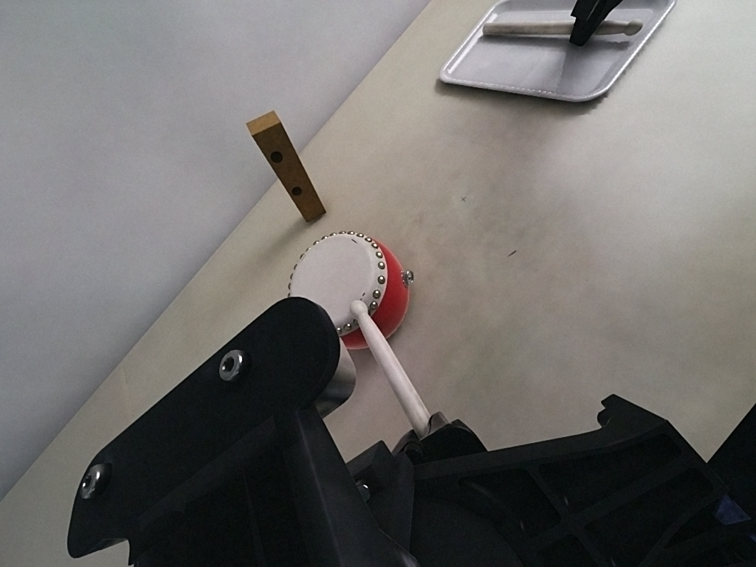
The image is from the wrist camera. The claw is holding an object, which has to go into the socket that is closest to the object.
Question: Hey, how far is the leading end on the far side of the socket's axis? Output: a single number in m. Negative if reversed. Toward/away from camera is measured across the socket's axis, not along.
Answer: -0.0001
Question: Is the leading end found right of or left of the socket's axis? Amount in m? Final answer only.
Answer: 0.0000 m
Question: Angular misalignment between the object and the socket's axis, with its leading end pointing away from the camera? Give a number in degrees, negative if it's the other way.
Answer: +1
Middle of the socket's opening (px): (276, 157)
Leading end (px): (353, 302)
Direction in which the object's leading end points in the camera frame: [-0.48, -0.72, 0.50]
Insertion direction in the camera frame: [-0.46, -0.75, 0.48]
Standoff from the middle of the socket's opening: 0.2561 m
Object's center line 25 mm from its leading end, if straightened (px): (366, 325)
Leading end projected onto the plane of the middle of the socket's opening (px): (276, 157)
